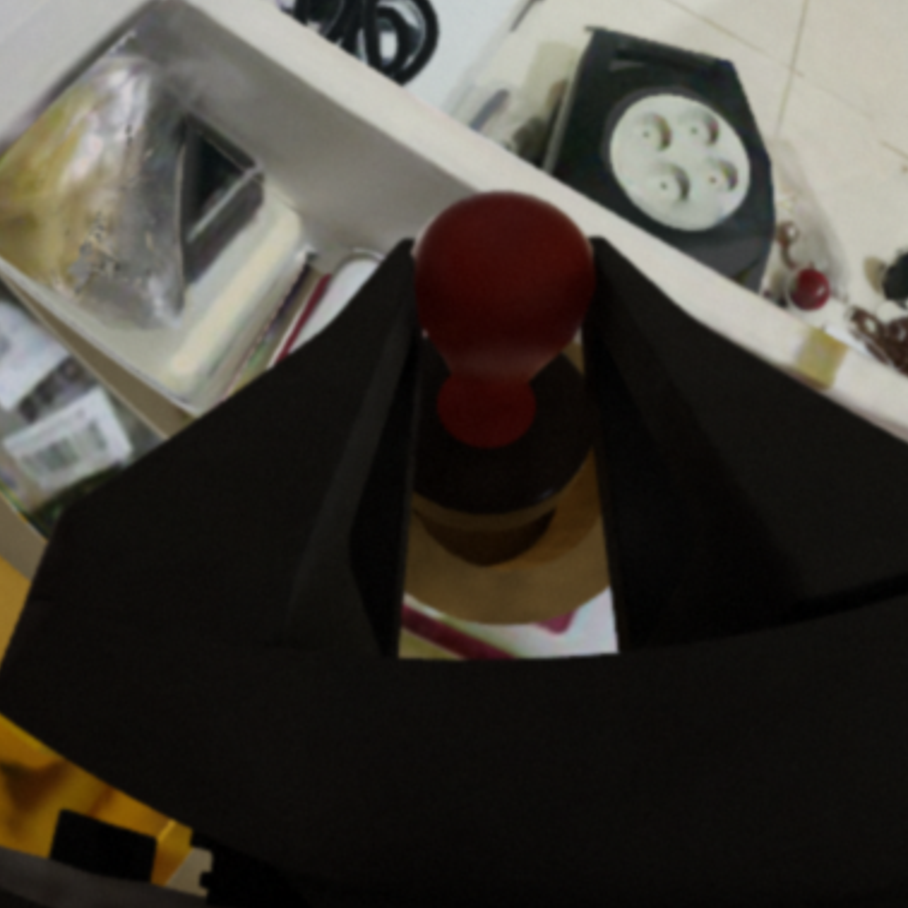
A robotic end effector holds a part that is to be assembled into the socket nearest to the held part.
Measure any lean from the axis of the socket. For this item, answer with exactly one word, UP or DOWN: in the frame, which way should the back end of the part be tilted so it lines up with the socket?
DOWN
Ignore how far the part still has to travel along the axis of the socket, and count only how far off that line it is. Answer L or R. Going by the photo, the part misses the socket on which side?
L
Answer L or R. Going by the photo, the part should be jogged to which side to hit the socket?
R
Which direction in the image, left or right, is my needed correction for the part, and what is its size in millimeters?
Right, 8.4 mm
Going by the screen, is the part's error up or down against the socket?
The error is up on the screen.
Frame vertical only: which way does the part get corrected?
Toward the bottom
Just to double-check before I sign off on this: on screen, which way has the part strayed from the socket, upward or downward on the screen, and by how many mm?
Upward, 6.2 mm
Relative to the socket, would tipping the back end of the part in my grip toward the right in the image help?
Yes
